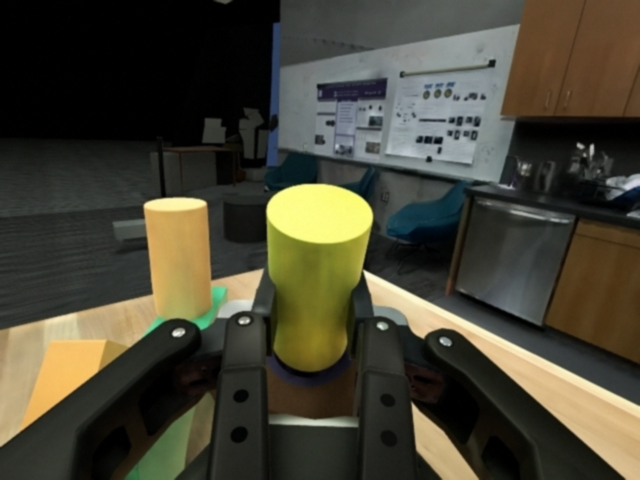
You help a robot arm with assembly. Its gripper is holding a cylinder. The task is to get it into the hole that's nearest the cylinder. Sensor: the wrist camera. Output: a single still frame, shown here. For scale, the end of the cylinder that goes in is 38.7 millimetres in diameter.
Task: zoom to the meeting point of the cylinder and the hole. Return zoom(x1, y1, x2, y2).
zoom(180, 120, 470, 410)
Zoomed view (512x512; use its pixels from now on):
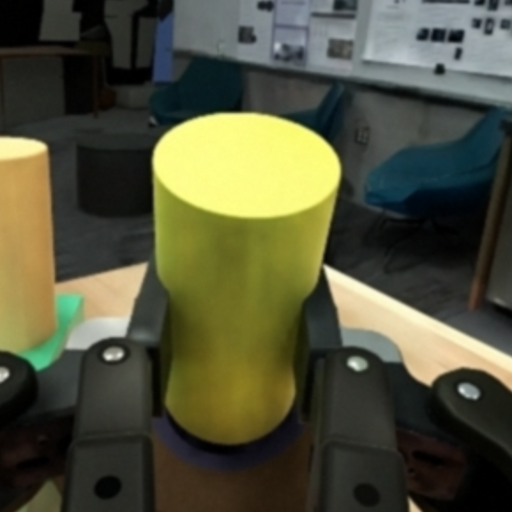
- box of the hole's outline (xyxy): [162, 330, 300, 455]
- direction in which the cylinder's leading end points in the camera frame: [-0.07, 0.78, 0.62]
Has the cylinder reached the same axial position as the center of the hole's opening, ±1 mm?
no
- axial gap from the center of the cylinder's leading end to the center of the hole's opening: 6.7 mm
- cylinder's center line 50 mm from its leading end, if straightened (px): (210, 252)
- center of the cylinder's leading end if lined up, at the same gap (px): (229, 373)
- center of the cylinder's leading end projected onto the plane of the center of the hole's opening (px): (231, 394)
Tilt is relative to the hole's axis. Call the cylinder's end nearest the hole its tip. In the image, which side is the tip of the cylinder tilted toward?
Left
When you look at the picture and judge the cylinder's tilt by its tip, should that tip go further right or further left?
The tip should go further right.
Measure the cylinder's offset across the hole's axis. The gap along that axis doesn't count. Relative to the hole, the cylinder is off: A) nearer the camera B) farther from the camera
A
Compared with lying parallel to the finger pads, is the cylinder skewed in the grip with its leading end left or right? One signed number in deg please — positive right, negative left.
-1
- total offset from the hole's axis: 2.6 mm
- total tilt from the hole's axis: 8°
